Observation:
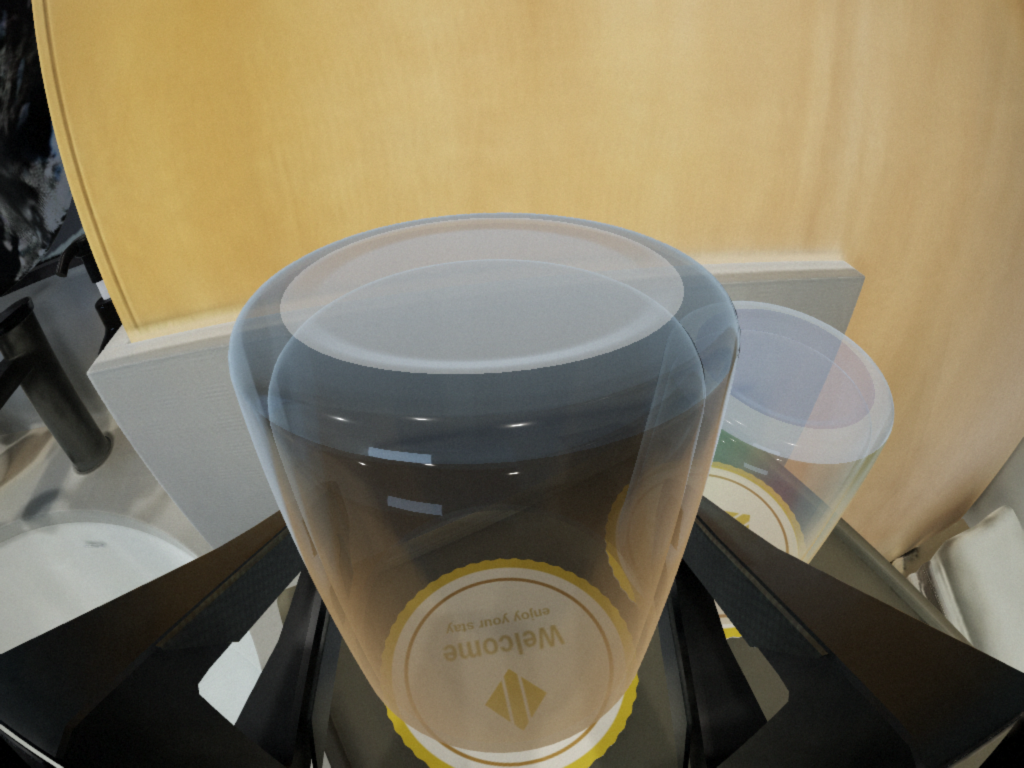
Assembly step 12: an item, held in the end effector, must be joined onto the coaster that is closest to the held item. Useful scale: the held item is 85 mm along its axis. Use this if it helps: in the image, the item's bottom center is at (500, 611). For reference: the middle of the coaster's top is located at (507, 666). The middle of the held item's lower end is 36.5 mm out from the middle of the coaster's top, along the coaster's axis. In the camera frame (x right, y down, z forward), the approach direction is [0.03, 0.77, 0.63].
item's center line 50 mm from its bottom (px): (490, 466)
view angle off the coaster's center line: 17°
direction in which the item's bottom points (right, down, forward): [0.01, 0.83, 0.56]
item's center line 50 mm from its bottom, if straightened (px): (484, 487)
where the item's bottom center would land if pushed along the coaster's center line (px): (506, 657)
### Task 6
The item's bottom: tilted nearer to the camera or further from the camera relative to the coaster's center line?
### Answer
nearer
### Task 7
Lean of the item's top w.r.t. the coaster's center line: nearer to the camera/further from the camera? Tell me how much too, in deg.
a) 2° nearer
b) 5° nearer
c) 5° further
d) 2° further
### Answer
c
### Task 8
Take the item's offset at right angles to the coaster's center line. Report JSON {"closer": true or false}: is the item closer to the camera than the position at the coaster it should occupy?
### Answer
{"closer": false}
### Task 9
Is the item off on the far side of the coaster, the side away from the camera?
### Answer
Yes
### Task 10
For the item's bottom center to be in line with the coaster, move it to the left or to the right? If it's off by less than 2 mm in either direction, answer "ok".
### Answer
ok
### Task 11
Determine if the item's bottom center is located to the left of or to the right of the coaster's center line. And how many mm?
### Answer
0 mm
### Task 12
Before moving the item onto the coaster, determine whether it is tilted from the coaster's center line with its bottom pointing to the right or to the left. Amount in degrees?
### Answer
left, 2°
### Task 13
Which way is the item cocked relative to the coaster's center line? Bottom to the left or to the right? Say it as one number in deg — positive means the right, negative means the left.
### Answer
-2
